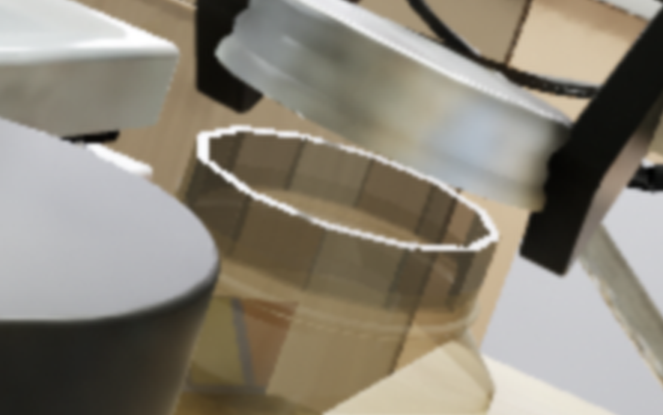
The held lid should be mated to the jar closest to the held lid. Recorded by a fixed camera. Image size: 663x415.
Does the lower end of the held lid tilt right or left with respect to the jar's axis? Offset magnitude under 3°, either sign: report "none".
left
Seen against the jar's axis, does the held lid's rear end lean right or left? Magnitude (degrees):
right, 7°
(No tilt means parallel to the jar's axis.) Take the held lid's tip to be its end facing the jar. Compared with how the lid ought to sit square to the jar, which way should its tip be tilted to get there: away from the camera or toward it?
Away from the camera
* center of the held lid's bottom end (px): [386, 131]
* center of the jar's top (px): [352, 186]
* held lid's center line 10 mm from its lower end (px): [423, 61]
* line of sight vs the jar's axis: 74°
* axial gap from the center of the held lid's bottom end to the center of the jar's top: 8 mm
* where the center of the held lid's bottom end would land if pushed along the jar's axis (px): [366, 187]
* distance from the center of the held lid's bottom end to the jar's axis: 2 mm
